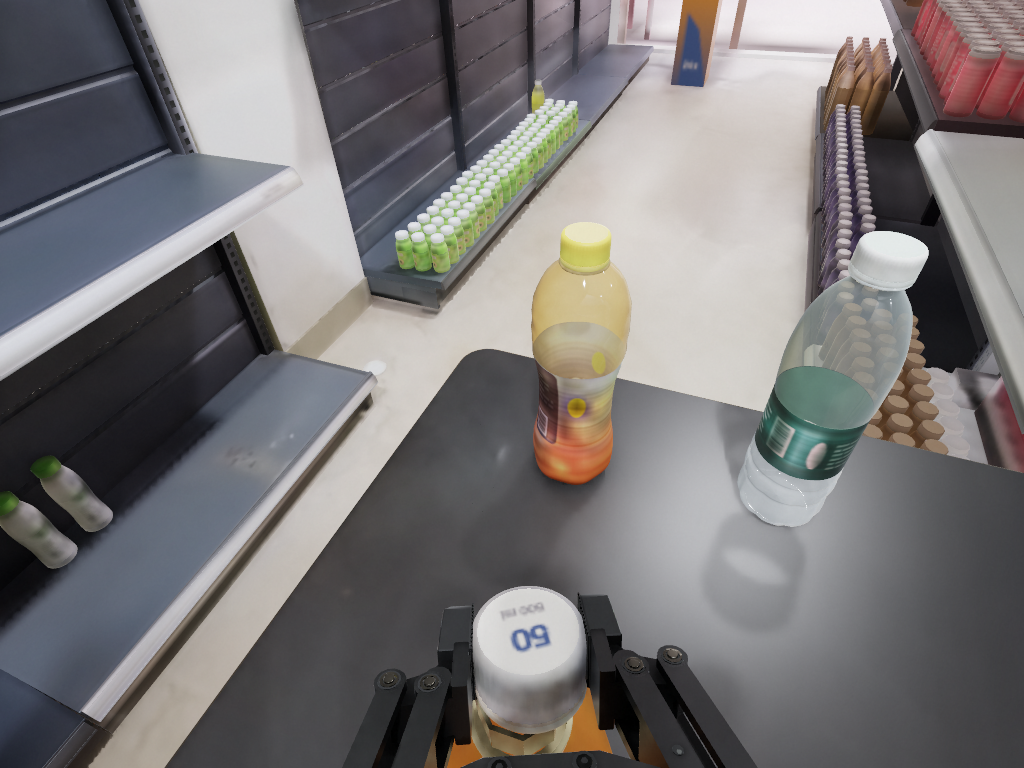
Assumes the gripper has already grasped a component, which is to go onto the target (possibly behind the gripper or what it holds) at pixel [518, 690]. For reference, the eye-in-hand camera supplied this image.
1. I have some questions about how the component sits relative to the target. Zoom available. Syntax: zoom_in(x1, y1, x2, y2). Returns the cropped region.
zoom_in(410, 548, 630, 768)
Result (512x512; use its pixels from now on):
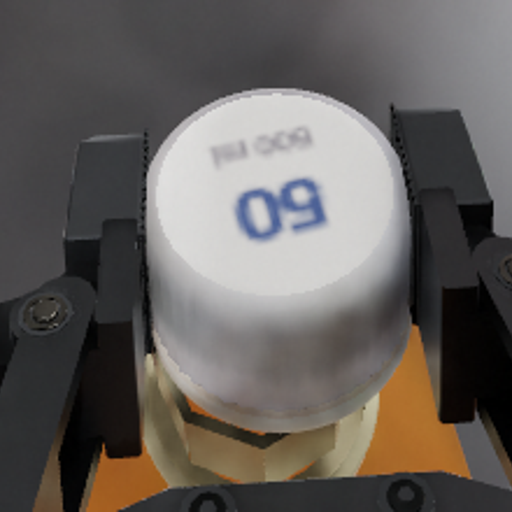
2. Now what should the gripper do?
Swing the component's top 15.2° to the near side, pivoting on its lower end. Move the component 3.6 mm left. Then guide it straight on.
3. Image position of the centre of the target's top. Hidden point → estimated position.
x=253, y=330
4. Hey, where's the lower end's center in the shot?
x=280, y=302
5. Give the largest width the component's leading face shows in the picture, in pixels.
262 px
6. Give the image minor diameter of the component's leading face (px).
242 px
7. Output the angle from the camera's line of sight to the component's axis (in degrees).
35.1°
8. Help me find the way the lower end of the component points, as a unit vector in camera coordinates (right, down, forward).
[0.05, 0.89, 0.46]
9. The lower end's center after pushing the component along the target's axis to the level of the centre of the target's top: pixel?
x=281, y=327
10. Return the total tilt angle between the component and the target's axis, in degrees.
15.2°
